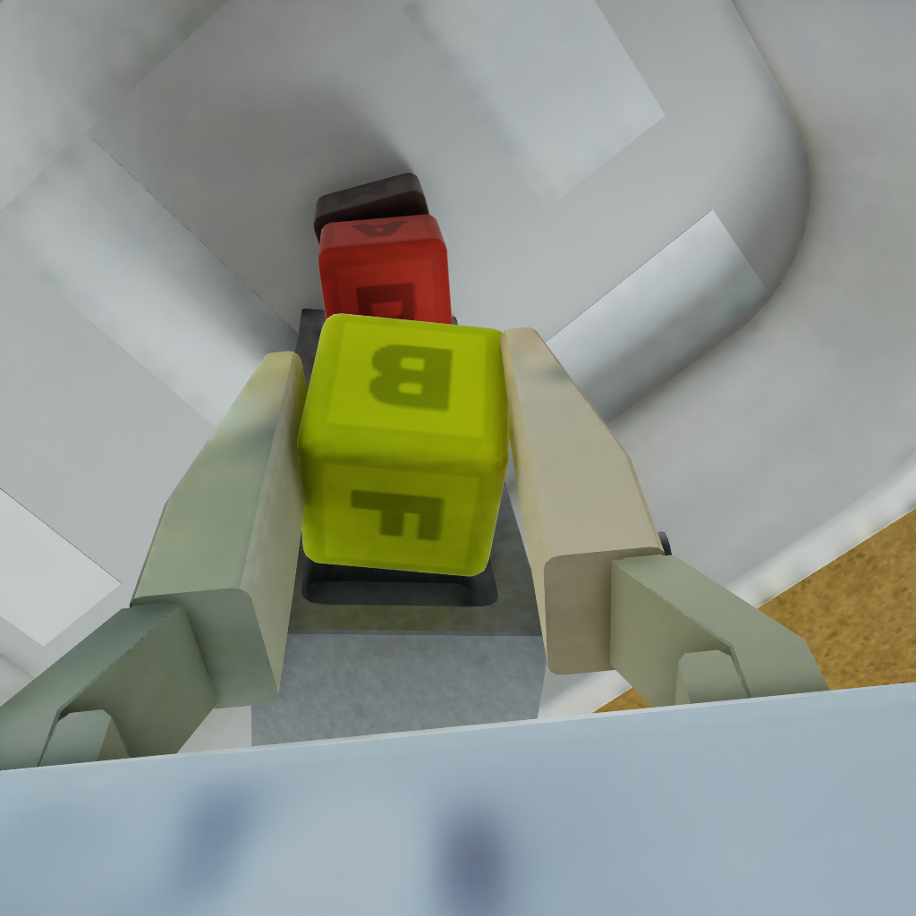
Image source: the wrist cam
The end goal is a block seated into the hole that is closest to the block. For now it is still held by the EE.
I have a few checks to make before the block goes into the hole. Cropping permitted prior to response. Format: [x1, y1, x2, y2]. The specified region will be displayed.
[110, 210, 590, 690]
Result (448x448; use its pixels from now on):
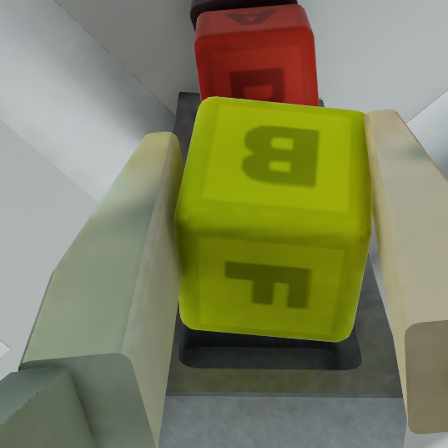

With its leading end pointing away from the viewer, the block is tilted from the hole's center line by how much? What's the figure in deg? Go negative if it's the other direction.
21

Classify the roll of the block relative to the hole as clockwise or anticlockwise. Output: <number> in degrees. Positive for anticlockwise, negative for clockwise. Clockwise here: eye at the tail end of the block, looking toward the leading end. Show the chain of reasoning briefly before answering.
Across its leading end, its midline runs from [193, 268] to [349, 282]
Matched to the hole, that would run from [192, 275] to [349, 276]
So it's rolled about 6° clockwise
So: -6

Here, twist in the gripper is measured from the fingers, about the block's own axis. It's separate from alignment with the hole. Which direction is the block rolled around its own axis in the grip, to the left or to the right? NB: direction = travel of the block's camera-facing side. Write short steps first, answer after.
Across its leading end, its midline runs from [193, 268] to [349, 282]
Square in the fingers, that would run from [192, 275] to [349, 276]
So it's rolled about 6° to the left
So: left

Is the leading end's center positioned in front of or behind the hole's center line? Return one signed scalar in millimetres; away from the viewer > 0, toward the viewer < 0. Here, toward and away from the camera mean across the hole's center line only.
-0.1
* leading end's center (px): [271, 275]
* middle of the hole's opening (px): [268, 317]
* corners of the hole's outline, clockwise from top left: [185, 272], [343, 277], [364, 370], [177, 367]
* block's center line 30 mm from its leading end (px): [279, 173]
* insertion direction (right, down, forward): [-0.09, 0.89, 0.45]
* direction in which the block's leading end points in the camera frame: [-0.09, 0.67, 0.74]
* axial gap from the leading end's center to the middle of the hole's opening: 10.6 mm
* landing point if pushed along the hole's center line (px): [268, 318]
